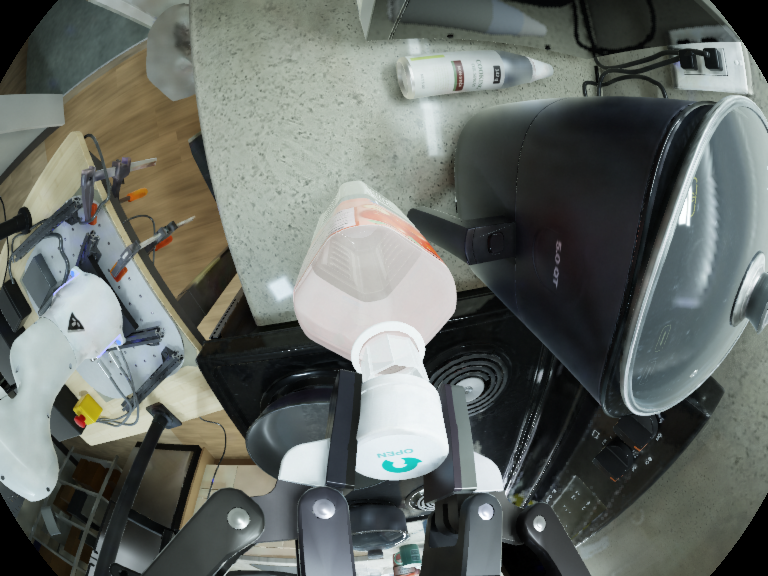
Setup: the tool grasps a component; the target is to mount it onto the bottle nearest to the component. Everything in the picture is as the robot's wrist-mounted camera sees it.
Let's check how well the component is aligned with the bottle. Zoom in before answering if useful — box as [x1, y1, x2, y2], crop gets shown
[300, 300, 490, 490]
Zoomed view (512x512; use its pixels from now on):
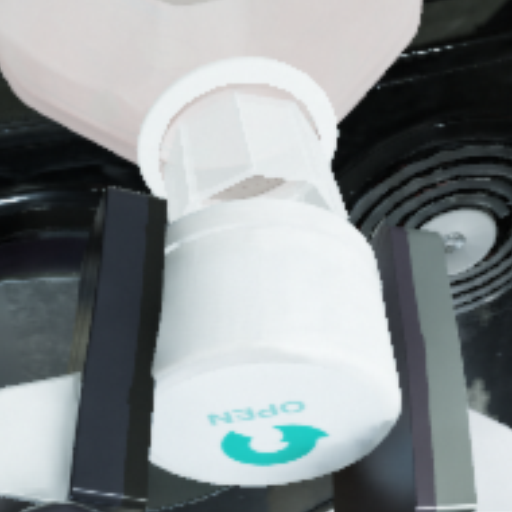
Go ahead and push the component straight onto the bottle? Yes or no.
No. Tilt the component's tail end 4.1 degrees right, pivoting on its leading end. Shift the component 2.3 mm right and 4.6 mm to the far side. Then push it straight on.
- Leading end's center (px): x=254, y=285
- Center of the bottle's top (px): x=260, y=233
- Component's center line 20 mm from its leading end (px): x=268, y=419
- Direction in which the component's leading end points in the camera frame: [-0.05, -0.45, 0.89]
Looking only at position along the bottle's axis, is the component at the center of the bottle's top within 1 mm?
No
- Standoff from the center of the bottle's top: 13.4 mm
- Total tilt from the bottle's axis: 4.1 degrees
